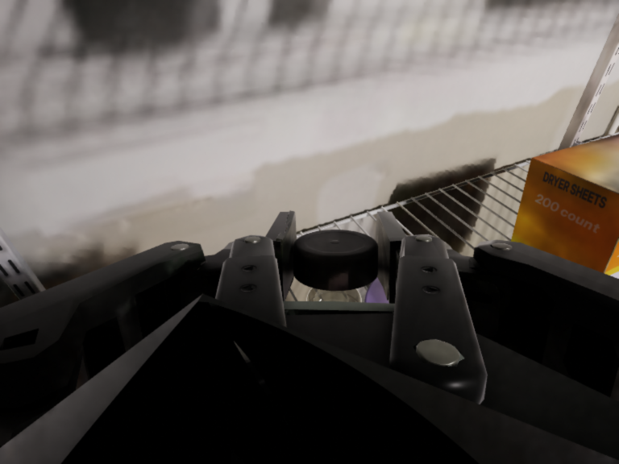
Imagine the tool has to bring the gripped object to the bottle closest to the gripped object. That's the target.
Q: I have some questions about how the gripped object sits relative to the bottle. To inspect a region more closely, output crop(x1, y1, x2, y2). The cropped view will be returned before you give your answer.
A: crop(220, 210, 430, 420)
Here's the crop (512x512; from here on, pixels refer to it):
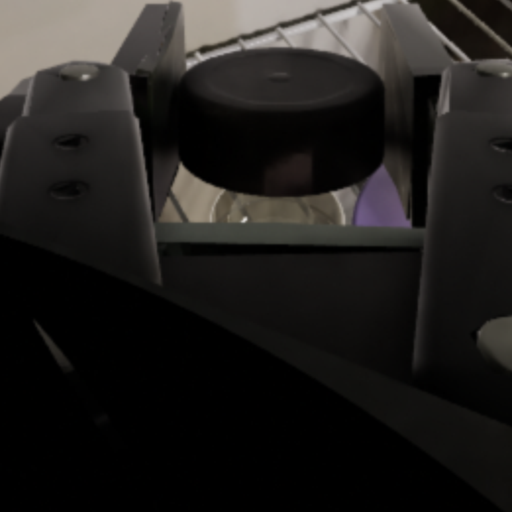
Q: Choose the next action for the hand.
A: Swing the gripped object's rear end 22° closer to the camera, pivoting on its bottom. Move the gripped object 13.3 mm farther from the camera. Then push it straight on.
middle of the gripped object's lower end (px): (280, 150)
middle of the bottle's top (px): (277, 215)
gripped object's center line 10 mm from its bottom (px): (280, 87)
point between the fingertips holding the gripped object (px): (280, 64)
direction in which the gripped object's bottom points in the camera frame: [0.02, 0.95, 0.32]
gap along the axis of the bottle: 30.8 mm
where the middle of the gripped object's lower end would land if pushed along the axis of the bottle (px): (277, 277)
